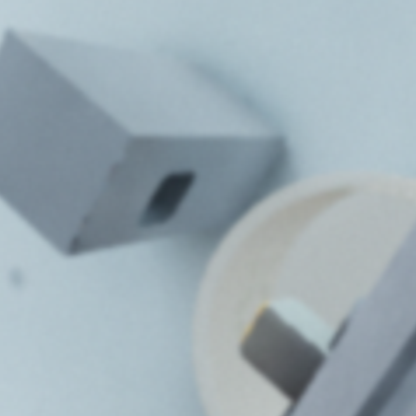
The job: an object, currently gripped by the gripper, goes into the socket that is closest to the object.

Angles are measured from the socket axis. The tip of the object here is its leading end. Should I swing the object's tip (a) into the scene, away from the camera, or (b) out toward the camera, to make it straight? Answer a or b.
b
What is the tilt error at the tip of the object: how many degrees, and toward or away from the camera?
8° away from the camera
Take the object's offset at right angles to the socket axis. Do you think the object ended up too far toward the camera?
Yes
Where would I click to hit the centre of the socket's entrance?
[166, 199]
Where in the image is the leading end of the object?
[261, 321]
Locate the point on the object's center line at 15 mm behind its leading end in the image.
[303, 356]
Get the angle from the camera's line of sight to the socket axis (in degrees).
66°
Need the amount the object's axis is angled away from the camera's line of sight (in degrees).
70°
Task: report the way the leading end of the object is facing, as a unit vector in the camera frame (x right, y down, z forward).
[-0.73, -0.60, 0.34]
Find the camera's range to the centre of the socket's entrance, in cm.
23.2 cm
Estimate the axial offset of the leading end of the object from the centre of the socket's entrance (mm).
47.3 mm
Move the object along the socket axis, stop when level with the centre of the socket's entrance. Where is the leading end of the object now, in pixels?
[136, 211]
